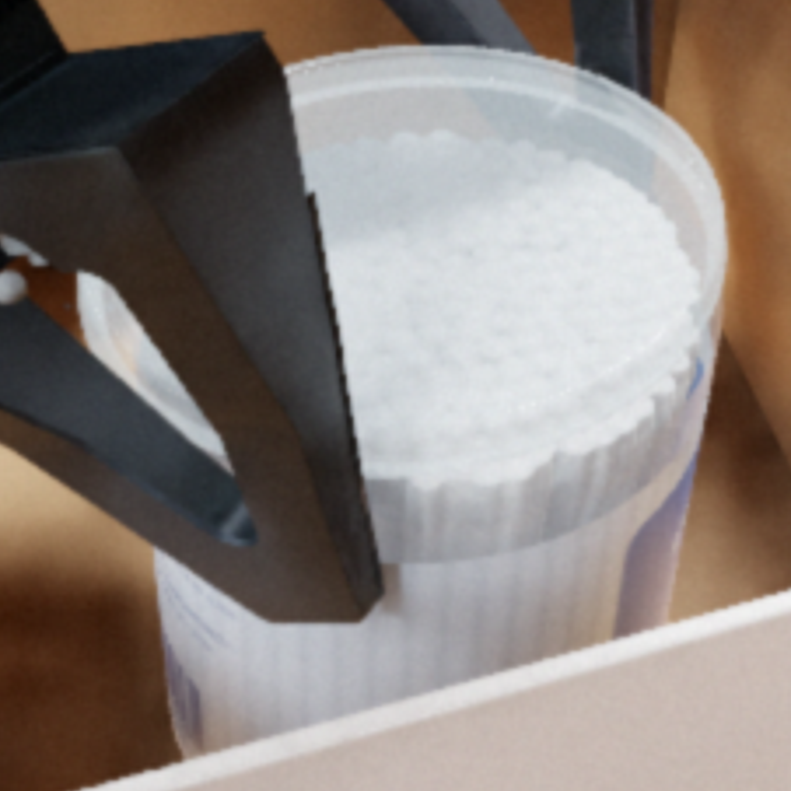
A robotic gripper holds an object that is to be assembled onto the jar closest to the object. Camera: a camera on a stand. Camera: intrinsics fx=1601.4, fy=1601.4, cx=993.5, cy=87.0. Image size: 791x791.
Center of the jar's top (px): [444, 286]
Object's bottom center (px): [421, 248]
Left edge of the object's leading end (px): [84, 261]
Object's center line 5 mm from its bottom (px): [420, 219]
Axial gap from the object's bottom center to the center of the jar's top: 5.7 mm
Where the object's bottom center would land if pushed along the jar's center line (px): [420, 279]

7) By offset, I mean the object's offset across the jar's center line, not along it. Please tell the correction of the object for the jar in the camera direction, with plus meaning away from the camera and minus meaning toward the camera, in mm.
-1.4 mm

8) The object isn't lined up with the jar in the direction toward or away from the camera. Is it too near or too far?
Too far

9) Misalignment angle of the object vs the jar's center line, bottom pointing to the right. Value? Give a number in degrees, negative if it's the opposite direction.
+4

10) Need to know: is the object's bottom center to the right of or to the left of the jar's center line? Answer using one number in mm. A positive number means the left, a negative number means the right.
+3.1

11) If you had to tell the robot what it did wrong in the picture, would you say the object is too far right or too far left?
I'd say it's too far left.
